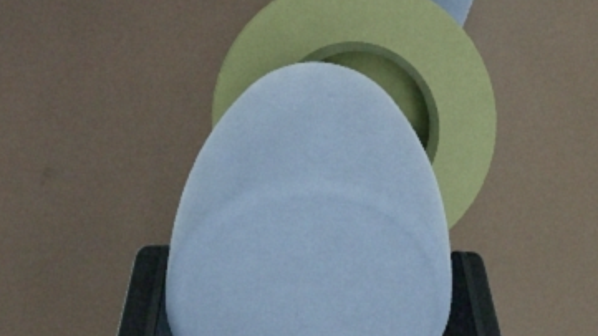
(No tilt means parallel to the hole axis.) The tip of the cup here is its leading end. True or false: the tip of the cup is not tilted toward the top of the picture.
False
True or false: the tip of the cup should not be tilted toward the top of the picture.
True
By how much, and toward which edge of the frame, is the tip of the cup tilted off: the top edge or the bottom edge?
8° toward the top edge
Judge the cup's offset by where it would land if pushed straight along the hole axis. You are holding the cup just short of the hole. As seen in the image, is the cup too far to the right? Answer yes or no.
No
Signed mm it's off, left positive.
13.5 mm
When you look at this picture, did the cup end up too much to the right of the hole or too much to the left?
left
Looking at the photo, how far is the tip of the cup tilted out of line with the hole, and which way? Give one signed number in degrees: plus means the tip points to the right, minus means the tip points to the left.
-6°
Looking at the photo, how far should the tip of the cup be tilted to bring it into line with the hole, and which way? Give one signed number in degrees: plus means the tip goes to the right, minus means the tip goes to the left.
6°
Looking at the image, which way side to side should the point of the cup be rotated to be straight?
Right
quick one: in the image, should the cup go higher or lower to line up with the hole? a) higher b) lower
a
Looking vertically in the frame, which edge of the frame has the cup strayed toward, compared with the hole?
The bottom edge
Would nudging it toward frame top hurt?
No
